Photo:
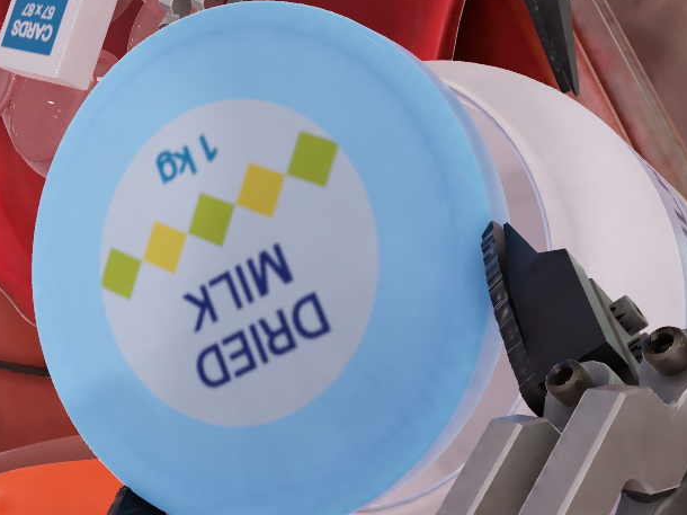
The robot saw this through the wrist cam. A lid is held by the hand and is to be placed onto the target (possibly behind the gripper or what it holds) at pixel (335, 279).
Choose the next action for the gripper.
Swing the lid's rear end 6° up in the image and 9° away from the camera, pivoting on its leading end. Move the lid 9.0 mm toward the camera. Then slide it straight on.
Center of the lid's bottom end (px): [262, 261]
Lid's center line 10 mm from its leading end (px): [240, 260]
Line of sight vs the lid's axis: 30°
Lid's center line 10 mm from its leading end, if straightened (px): [236, 254]
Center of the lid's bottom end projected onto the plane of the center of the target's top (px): [306, 272]
